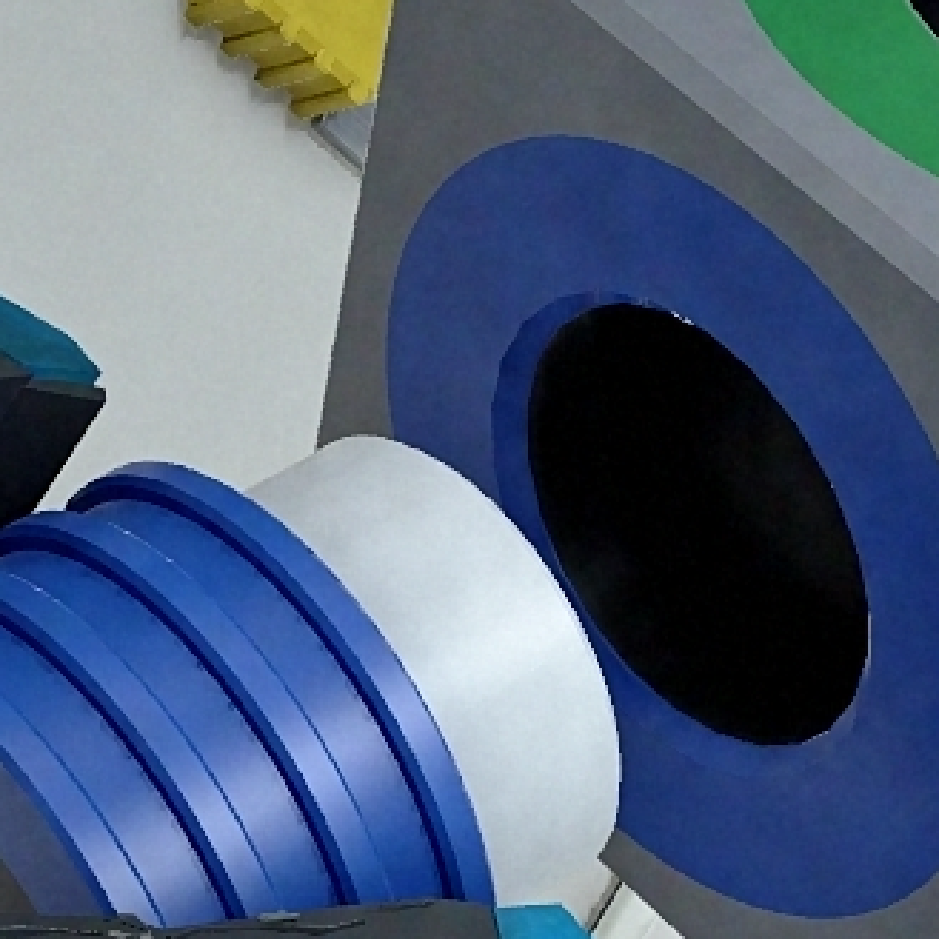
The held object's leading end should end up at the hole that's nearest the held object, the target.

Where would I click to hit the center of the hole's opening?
(674, 538)
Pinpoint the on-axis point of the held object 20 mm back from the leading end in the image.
(221, 795)
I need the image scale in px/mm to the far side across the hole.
8.6
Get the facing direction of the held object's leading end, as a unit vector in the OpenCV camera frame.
[0.70, -0.45, 0.55]
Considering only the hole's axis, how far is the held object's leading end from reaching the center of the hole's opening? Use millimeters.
19 mm
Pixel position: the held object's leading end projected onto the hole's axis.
(469, 656)
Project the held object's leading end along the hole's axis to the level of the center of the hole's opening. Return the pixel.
(670, 533)
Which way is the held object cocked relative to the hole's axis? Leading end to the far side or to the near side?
near side
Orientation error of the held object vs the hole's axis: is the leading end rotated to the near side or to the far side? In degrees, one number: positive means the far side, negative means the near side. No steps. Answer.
-4.1
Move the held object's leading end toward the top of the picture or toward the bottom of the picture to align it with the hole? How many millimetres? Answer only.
0 mm
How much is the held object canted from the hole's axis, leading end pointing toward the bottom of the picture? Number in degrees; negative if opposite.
-0.6
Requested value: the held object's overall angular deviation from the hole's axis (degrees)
4.1°
